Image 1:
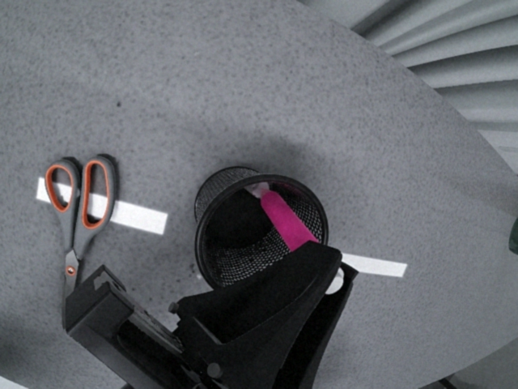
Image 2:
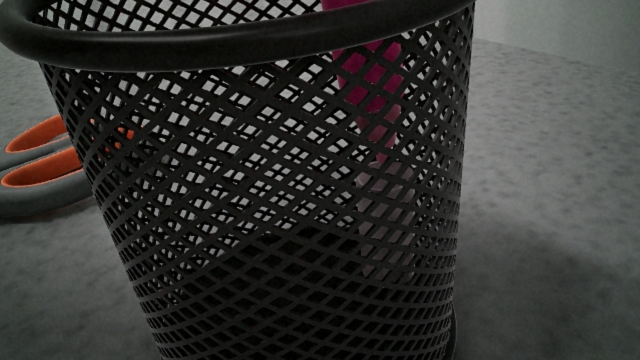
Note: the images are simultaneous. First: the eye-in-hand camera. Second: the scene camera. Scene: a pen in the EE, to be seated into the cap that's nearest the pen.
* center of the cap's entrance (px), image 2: (384,174)
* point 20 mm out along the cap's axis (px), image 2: (382,108)
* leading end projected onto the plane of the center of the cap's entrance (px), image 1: (260,188)
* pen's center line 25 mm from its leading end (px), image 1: (271,202)
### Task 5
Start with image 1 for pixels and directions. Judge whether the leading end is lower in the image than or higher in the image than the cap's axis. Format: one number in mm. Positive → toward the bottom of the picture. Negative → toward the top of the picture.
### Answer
0
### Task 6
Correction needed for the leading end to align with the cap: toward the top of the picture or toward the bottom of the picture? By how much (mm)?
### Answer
0 mm
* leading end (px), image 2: (384,162)
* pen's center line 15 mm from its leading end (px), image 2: (377,118)
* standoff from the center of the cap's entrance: 4 mm
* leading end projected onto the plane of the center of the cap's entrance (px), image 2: (385,174)
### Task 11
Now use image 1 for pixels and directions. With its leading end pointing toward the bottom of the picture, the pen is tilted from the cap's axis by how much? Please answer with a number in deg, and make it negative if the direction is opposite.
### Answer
-12
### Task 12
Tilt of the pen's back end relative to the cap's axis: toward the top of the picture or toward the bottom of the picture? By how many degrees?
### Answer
12° down
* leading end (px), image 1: (262,189)
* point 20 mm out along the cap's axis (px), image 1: (268,193)
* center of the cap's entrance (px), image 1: (260,188)
